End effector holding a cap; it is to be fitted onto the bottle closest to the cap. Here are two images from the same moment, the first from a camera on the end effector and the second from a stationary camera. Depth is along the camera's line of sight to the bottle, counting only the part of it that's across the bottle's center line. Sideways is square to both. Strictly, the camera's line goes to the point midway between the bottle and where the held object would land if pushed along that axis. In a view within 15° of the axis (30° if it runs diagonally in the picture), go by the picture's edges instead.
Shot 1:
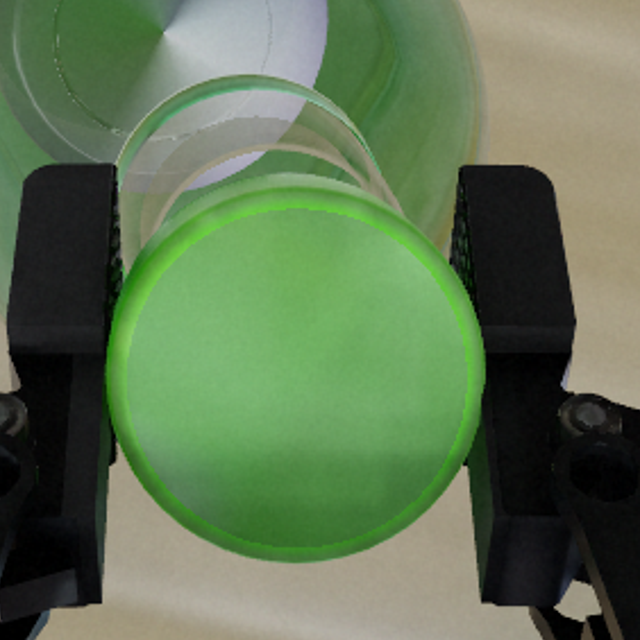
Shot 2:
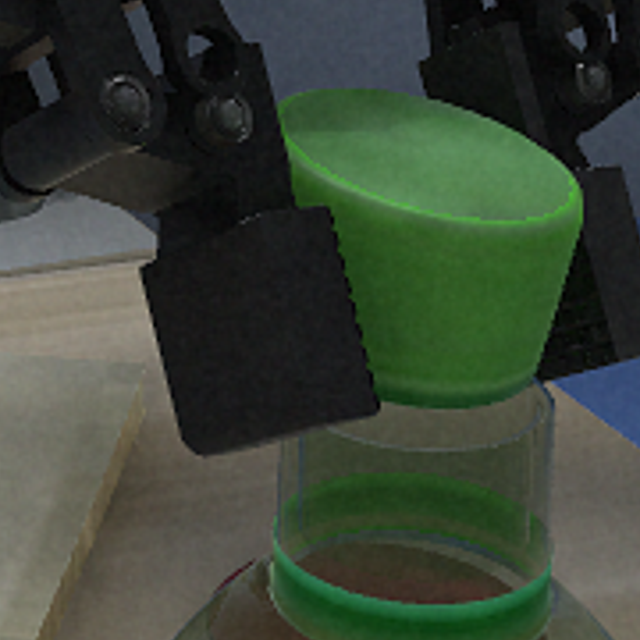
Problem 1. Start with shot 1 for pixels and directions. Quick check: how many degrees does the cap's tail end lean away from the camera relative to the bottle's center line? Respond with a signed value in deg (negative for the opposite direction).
-13

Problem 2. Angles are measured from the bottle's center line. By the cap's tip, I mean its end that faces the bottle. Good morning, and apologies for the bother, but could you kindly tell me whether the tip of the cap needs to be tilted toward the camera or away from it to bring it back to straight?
Toward

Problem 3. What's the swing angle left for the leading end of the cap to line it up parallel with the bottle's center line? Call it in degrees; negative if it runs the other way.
1

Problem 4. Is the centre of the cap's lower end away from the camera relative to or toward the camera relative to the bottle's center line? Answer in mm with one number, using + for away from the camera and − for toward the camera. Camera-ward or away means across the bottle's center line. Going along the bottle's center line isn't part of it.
5.3

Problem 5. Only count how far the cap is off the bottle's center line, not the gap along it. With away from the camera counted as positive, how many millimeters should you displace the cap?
-5.3 mm
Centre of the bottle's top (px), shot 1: (273, 269)
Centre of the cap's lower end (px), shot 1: (287, 348)
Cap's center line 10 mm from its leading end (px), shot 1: (289, 362)
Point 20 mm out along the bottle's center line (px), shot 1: (302, 340)
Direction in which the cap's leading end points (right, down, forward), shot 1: [-0.01, 0.01, 1.00]
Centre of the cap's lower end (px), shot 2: (376, 322)
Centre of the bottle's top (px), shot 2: (417, 396)
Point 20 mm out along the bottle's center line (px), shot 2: (432, 191)
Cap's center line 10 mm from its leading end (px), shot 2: (406, 228)
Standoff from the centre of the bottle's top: 5.7 mm
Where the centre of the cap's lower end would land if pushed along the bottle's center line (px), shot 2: (373, 377)
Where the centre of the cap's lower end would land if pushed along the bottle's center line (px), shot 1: (279, 327)

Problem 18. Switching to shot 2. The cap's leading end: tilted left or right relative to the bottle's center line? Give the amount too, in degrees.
Left, 12°

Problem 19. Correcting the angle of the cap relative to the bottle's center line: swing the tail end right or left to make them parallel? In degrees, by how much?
Left, 12°
